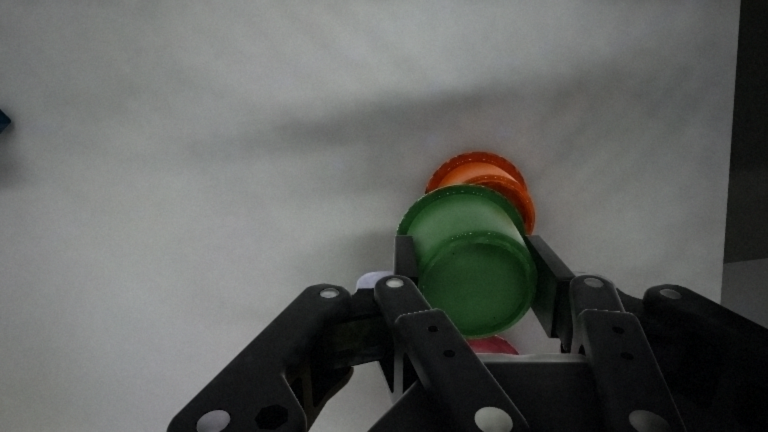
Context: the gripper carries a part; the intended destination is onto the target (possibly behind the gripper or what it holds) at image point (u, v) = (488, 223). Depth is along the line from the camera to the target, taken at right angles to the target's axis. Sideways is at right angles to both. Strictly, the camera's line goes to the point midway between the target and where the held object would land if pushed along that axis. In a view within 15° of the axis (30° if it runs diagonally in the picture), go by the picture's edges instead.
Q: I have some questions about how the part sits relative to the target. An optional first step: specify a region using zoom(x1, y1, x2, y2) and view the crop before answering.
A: zoom(340, 80, 620, 360)
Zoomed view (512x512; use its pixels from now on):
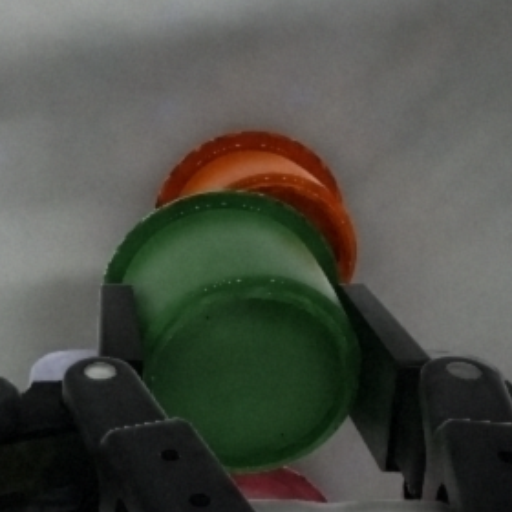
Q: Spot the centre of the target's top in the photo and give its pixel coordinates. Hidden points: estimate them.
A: [271, 262]
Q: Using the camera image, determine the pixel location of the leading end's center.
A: [219, 302]
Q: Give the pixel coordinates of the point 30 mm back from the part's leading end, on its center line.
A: [242, 368]
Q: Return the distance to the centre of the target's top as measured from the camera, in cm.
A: 19.1 cm
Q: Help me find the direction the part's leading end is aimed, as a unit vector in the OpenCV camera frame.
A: [0.01, -0.37, 0.93]
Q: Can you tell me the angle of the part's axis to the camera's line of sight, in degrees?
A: 27°
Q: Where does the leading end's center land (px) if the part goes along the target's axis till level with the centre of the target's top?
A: [216, 294]
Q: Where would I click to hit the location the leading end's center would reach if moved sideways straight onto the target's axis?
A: [275, 268]
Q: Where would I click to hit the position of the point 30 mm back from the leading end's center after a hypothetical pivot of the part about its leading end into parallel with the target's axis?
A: [240, 357]
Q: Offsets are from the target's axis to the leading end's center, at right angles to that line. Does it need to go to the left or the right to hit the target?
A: right
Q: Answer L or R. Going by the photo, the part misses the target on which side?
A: L
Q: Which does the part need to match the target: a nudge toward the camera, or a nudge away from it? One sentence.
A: It needs a nudge toward the camera.
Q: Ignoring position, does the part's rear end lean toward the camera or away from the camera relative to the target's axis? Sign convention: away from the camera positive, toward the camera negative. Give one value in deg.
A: +4
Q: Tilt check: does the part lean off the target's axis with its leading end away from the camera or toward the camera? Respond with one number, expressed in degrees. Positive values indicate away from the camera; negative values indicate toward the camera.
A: -4
